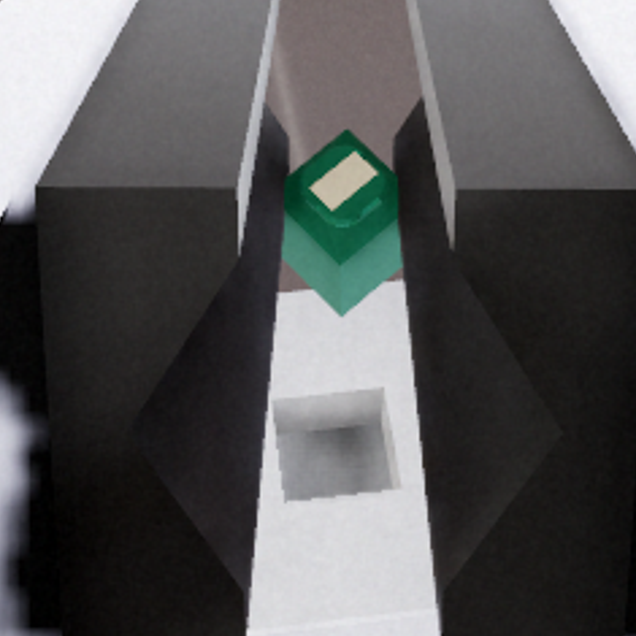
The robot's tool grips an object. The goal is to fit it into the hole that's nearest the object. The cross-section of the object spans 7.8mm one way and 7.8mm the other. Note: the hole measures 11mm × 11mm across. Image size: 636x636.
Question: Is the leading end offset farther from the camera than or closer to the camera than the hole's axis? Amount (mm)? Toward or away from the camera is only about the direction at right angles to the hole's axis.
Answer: closer, 2 mm

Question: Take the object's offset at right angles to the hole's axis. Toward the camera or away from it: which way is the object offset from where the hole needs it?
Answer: Toward

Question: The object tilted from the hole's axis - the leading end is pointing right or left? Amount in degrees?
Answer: right, 1.1°

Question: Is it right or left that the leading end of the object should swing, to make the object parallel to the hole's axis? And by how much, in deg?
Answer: left, 1.1°

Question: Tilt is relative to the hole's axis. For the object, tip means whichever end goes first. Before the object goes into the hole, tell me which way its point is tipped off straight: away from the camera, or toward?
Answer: Away

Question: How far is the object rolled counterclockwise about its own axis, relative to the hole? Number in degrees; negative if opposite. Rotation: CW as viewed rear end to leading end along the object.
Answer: 34.6

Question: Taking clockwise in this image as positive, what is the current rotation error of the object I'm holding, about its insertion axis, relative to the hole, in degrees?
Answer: -34.6°
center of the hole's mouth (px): (335,443)
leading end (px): (344,251)
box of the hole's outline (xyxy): [270, 387, 401, 502]
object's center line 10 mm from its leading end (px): (343,192)
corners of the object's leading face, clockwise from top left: (272,248), (347,187), (416,254), (341,318)
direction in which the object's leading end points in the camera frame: [0.01, 0.40, 0.92]
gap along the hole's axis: 34 mm
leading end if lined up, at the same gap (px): (340,233)
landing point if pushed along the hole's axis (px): (338,459)
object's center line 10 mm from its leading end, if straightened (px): (346,172)
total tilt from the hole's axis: 10.0°
